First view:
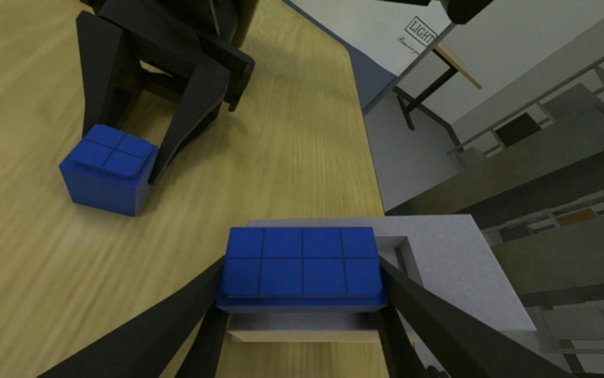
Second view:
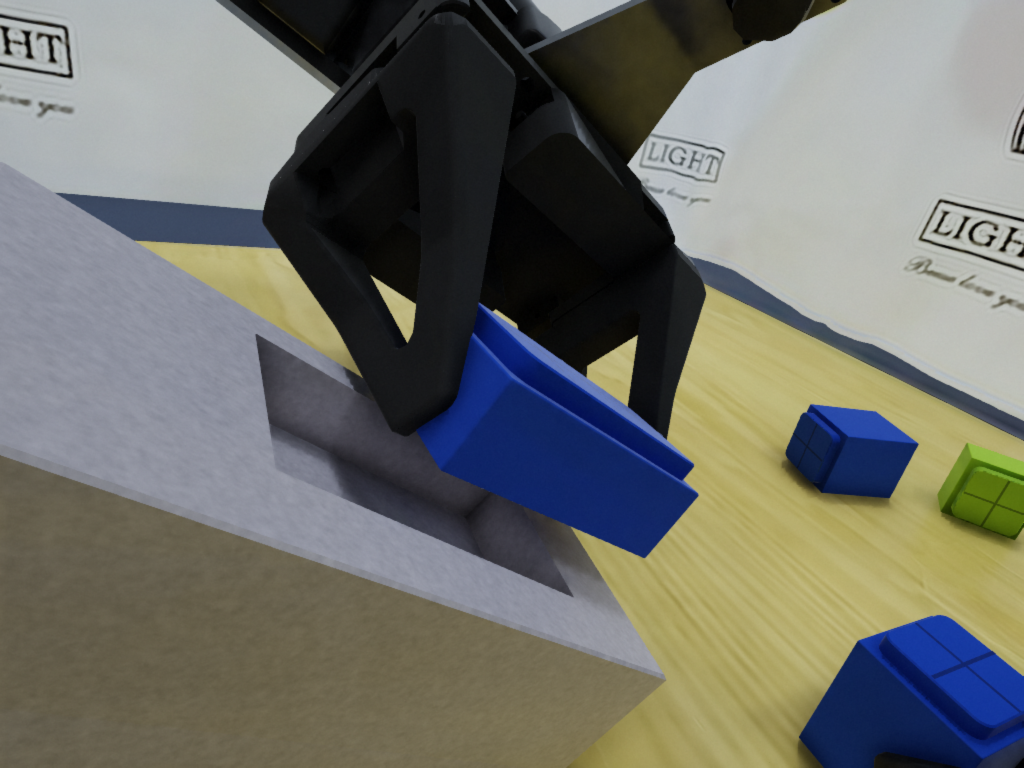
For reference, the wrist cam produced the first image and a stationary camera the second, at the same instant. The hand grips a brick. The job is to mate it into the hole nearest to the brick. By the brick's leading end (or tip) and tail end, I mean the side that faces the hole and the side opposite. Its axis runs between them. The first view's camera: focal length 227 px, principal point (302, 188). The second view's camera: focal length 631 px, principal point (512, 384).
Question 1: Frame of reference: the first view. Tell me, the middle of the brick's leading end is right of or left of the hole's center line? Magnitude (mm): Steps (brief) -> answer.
Leading end at (301, 274), hole at (349, 268)
Gap along the axis ≈ 7.7 mm
Pushed straight in, it lands at (302, 280)
Its miss has a component of 45.9 px left
Scale that way ≈ 1.99 px/mm
Offset = 45.9 / 1.99 = 23.1 mm
Final answer: Left, 23.1 mm
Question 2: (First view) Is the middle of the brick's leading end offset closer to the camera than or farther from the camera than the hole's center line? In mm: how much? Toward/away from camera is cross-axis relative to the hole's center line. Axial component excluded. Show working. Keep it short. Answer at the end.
The first view: leading end at (301, 274), hole at (349, 268)
The second view: leading end at (522, 474), hole at (426, 474)
Let g be the gap along the axis, d the offset away from the first view's camera, and s the offset to the right in the first view
s ≈ -23.1 mm
In the first view it looks -10.2 mm out along the axis: 0.38 g + 0.9 d + 0.22 s = -10.2
In the second view it looks 14.1 mm out along the axis: 0.94 g - 0.3 d - 0.19 s = 14.1
Solving: g = 7.5 mm, d = -8.9 mm
Final answer: Closer, 8.9 mm
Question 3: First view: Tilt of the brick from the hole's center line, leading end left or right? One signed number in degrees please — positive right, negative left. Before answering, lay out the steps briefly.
Leading end at (301, 274)
20 mm back along its center line: (302, 261)
If it were straight, that would be at (299, 257)
The difference has a component of 3.8 px right
At about 2.44 px/mm, that's 3.8 / 2.44 = 1.6 mm
Its tail end leans asin(1.6 / 20) = 5° that way, so its leading end points left
Final answer: -5
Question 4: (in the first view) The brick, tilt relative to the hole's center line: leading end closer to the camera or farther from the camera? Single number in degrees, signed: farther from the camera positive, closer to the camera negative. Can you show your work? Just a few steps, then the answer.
If it were straight, the brick would be seen about 20° from end-on
It's seen about 15° from end-on
Its tail end leans 20 - 15 = 5° closer to the camera, so its leading end points farther from the camera
Final answer: 5
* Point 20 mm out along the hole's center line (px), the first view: (354, 251)
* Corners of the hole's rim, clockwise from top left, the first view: (284, 238), (407, 235), (431, 307), (280, 308)
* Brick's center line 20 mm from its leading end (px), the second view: (580, 402)
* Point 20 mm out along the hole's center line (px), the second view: (500, 398)
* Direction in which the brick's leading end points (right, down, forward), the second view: [-0.61, 0.78, 0.13]
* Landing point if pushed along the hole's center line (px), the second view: (498, 499)
